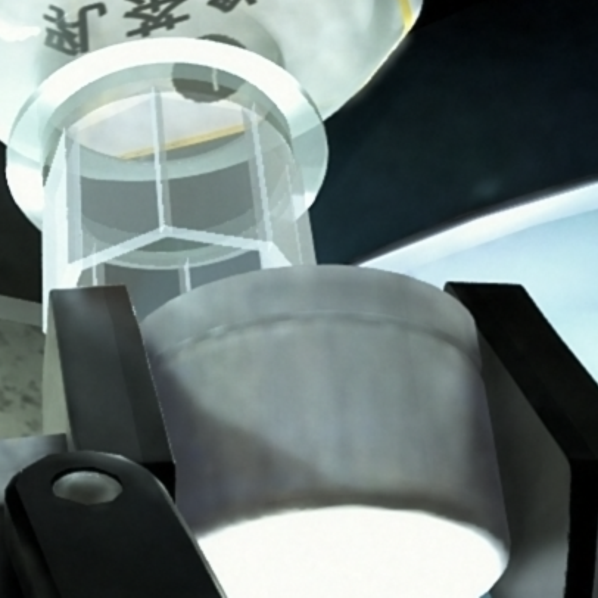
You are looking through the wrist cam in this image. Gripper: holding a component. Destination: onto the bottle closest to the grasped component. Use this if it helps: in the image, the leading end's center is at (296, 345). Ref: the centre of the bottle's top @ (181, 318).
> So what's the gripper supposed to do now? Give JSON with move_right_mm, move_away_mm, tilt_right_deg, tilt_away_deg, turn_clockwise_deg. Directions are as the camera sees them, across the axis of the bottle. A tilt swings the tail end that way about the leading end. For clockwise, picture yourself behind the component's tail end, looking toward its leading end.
{"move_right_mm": -10.4, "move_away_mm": 2.6, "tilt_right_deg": 1, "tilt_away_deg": -12, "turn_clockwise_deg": 0}
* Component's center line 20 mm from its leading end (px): (323, 559)
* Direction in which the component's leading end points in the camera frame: [0.01, -0.82, 0.58]
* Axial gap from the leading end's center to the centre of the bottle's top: 6.4 mm
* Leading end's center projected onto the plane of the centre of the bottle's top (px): (289, 291)
